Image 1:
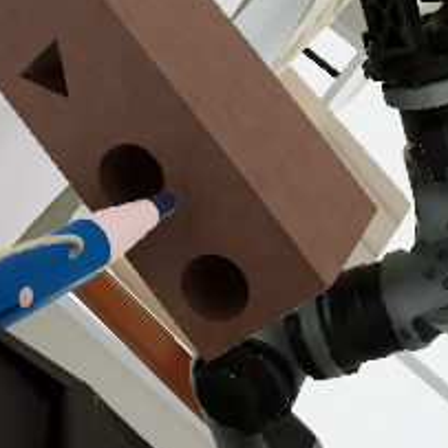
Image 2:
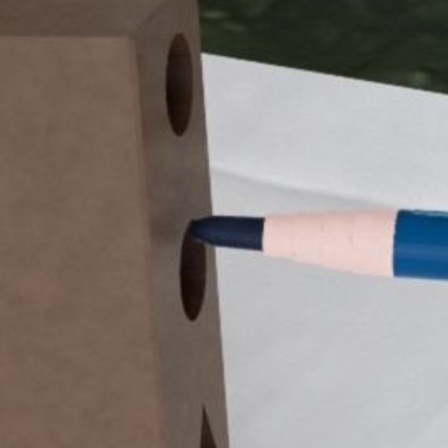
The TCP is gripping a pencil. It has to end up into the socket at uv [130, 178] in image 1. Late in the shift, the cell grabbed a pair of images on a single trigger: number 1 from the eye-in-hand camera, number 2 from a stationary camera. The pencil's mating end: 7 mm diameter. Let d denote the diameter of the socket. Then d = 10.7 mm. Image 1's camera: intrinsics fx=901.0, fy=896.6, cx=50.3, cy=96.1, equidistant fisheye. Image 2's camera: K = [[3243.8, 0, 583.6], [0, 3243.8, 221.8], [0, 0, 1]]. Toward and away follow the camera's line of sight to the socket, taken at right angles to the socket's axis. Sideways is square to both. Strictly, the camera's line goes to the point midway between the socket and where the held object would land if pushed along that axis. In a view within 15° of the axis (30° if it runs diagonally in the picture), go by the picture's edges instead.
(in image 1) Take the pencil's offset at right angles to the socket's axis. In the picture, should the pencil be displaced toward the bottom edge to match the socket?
No
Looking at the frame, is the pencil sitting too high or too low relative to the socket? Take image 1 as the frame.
Too low
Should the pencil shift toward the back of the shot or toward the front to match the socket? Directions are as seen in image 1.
Toward the back
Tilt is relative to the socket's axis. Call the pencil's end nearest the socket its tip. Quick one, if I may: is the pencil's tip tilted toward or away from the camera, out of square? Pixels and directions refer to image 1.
Toward
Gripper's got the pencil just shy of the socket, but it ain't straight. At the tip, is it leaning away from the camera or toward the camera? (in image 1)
Toward
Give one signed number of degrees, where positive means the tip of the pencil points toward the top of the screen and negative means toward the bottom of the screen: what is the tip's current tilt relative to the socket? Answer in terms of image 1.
-5
